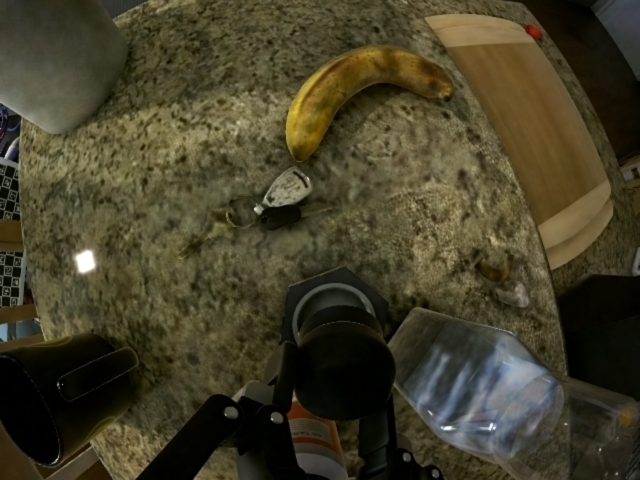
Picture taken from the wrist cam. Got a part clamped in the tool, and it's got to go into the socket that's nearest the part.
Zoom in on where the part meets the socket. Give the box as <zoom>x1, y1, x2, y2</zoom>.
<zoom>260, 270, 440, 450</zoom>
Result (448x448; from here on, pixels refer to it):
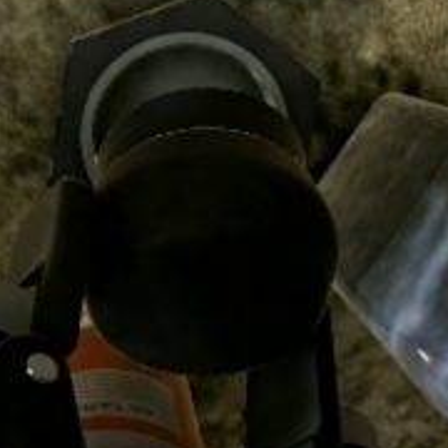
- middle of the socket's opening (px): (186, 136)
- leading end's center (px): (201, 173)
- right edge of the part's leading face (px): (304, 174)
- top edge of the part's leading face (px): (203, 86)
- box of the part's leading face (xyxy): [96, 86, 304, 246]
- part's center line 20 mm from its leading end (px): (204, 233)
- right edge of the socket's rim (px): (278, 133)
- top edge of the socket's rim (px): (186, 43)
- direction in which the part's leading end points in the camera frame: [0.03, -0.34, 0.94]
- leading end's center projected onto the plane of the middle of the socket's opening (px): (188, 151)

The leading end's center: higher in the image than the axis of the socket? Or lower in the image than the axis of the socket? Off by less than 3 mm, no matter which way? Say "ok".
lower

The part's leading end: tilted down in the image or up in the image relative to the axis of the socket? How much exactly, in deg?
up, 26°

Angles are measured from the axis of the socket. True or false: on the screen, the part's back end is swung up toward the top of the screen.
False

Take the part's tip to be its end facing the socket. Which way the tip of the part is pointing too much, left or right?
It points too much to the right.
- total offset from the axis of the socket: 4 mm
